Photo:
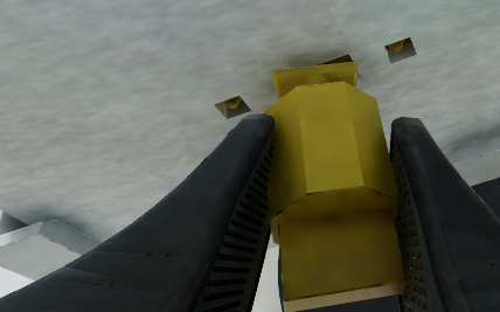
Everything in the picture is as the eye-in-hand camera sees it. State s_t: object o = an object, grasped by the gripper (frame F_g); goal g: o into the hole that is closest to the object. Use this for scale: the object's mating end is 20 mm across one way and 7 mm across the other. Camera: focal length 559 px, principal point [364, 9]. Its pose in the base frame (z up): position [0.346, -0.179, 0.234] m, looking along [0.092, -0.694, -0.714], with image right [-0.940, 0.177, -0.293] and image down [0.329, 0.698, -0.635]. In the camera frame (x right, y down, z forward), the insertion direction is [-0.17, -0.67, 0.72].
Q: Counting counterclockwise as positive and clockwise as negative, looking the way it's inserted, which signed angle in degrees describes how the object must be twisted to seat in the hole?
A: 20°

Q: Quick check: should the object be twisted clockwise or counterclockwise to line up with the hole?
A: counterclockwise

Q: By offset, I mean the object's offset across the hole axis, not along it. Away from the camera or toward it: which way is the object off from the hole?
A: toward

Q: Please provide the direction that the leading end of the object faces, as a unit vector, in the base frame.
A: [0.00, -1.00, -0.02]

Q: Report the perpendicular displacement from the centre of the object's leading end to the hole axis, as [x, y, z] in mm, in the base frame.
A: [1.8, 0.2, -6.0]

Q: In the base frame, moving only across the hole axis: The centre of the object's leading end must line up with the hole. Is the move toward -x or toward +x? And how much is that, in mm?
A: 1.8 mm +x

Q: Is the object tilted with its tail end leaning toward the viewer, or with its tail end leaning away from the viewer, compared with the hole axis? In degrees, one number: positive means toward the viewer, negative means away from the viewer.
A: -1

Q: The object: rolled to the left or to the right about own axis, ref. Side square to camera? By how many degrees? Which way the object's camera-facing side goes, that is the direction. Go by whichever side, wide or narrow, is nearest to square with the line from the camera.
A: 4° right

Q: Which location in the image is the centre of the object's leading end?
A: [314, 72]

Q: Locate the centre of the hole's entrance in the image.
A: [315, 79]

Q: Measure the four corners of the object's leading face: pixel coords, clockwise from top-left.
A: [272, 67], [355, 58], [354, 77], [274, 85]

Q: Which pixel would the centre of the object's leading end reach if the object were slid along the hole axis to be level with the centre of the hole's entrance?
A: [313, 63]

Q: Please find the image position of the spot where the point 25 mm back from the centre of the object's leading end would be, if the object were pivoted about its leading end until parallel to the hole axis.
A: [326, 160]

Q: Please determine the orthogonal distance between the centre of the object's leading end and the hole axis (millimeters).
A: 6.2
